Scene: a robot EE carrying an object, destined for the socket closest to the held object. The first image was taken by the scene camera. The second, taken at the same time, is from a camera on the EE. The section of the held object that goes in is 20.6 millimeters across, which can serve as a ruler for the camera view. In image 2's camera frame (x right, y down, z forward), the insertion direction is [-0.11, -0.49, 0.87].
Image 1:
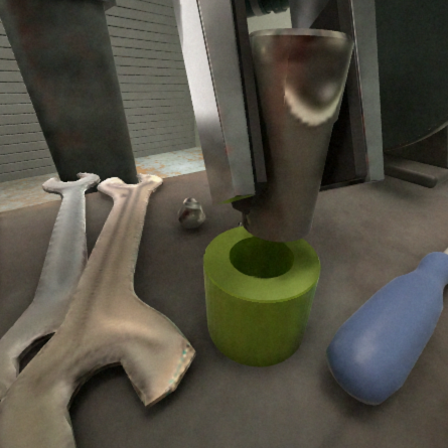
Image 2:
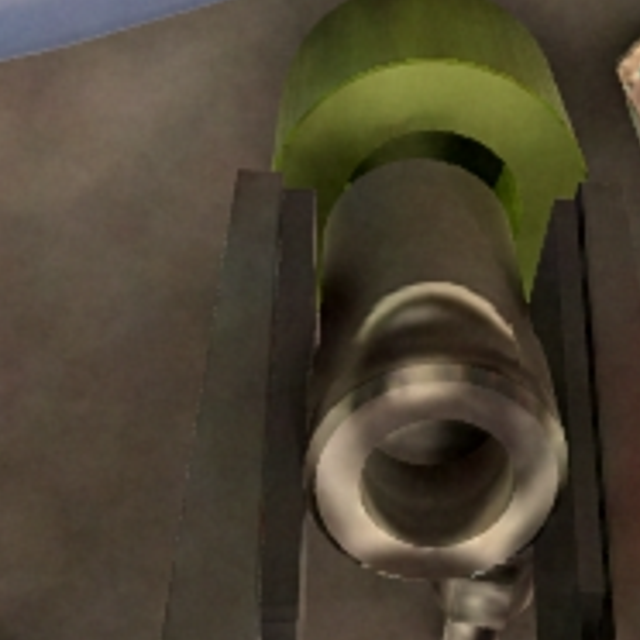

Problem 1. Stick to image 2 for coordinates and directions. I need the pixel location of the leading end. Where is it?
[418, 245]
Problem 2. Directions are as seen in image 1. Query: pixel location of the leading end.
[276, 221]
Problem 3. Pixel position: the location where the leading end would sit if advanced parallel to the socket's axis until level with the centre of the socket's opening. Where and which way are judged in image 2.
[413, 191]
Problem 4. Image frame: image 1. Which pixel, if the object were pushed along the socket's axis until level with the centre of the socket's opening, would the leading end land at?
[271, 259]
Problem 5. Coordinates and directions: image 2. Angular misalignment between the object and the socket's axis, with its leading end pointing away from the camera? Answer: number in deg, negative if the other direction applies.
1
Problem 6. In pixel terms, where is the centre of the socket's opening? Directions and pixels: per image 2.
[431, 214]
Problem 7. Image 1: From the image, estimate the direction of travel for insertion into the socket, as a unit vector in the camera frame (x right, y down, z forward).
[-0.04, 0.86, 0.51]
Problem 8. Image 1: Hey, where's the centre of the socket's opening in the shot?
[261, 255]
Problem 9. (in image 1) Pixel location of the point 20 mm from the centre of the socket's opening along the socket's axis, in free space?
[266, 201]
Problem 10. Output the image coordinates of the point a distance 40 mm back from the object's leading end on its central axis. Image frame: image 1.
[295, 59]
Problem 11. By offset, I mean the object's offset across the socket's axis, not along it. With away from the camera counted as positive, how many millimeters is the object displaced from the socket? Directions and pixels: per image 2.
-3.3 mm
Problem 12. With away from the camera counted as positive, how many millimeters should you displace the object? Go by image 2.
3.3 mm
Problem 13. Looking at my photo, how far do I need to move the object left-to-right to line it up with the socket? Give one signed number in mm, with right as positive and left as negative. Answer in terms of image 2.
+1.9 mm
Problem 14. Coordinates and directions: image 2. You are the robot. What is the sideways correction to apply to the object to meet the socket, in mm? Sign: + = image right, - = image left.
+1.9 mm
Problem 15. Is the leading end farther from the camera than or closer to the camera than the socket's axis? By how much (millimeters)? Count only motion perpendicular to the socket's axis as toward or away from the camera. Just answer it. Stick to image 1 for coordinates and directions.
closer, 1.6 mm
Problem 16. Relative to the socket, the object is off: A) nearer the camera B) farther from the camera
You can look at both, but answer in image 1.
A
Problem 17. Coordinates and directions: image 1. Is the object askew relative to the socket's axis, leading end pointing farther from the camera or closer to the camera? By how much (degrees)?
farther, 1 degree
